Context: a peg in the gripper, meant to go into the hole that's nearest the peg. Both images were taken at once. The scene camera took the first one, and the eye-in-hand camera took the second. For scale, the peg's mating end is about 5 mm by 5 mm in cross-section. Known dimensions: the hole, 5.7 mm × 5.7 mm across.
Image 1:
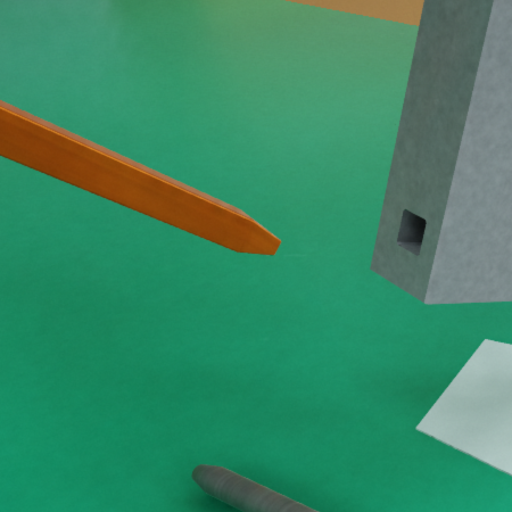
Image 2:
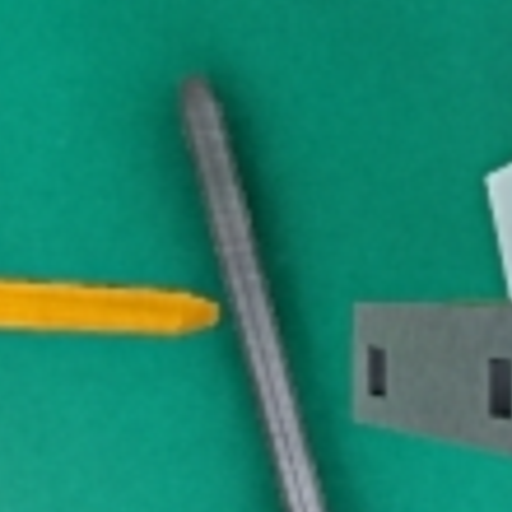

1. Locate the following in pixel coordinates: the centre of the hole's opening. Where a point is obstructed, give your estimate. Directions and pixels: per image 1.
(411, 232)
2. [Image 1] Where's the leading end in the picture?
(275, 246)
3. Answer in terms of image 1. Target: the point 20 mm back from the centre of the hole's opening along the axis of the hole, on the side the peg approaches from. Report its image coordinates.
(293, 226)
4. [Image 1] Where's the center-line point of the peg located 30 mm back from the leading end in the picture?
(55, 151)
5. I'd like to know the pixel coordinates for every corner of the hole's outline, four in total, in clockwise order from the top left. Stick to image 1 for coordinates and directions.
(403, 208), (426, 220), (418, 256), (396, 243)
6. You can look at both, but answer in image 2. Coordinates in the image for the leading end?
(212, 313)
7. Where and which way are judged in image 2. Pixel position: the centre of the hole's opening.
(377, 371)
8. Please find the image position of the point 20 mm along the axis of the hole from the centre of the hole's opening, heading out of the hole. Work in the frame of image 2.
(207, 374)
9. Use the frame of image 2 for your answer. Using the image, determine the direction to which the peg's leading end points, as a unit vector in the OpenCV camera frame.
[0.74, 0.01, 0.67]
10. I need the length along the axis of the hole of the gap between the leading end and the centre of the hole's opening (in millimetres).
18.1 mm
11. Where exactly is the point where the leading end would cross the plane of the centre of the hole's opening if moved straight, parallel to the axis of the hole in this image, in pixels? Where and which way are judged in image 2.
(362, 312)
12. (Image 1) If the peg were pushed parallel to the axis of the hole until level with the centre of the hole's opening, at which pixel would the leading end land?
(378, 248)
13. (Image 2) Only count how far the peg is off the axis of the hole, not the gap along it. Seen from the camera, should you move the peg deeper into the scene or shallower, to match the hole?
Shallower
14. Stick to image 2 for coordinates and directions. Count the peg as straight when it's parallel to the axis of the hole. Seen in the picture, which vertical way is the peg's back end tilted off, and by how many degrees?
Up, 2°
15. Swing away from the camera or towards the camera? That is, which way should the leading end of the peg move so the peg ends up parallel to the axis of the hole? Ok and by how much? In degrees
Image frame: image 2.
towards, 20°
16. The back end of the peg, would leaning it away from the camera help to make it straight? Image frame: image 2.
Yes
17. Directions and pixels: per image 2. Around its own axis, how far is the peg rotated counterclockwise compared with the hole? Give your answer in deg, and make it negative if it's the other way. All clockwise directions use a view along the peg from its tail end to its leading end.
-1
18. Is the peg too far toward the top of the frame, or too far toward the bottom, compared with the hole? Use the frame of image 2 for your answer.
Too far toward the top
